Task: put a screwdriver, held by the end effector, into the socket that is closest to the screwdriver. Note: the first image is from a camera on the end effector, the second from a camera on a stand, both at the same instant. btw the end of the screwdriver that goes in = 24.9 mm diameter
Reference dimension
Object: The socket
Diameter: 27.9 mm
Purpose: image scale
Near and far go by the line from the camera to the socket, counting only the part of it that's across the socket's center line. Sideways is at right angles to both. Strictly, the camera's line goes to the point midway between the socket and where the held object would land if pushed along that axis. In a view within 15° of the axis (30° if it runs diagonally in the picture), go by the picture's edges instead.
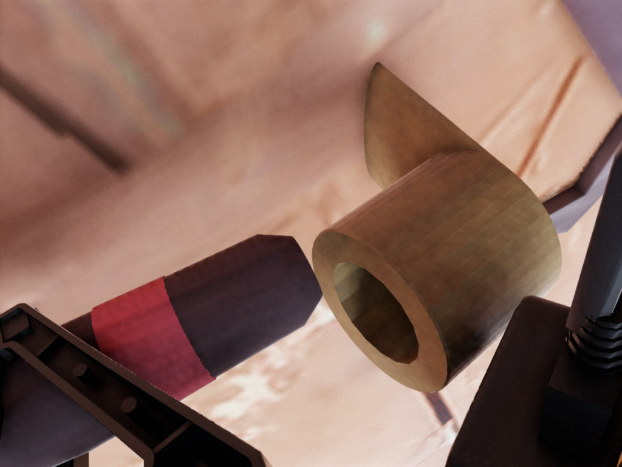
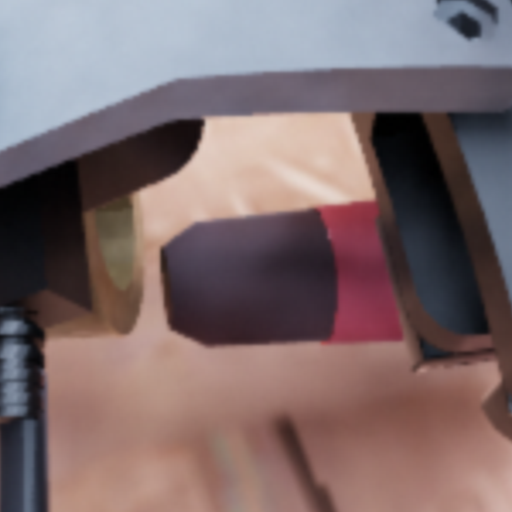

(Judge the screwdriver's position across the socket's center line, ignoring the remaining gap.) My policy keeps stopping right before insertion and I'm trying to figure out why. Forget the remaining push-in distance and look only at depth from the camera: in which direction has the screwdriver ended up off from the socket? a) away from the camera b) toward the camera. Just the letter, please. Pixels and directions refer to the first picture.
a
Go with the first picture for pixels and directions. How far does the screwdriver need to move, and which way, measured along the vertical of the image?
18 mm toward the bottom
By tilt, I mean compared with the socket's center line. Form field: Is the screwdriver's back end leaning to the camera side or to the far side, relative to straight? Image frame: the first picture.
The back end leans 15.0° to the far side.
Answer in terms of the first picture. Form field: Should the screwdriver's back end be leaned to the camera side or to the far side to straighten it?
The back end should be leaned 15.0° to the camera side.
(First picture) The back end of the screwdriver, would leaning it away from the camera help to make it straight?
No
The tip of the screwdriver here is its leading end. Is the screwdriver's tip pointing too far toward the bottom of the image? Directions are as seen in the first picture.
Yes
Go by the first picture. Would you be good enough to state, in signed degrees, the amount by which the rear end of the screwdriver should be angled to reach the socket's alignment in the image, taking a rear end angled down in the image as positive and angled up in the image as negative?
+8.3°
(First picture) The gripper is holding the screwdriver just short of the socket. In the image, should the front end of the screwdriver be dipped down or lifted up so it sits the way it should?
up
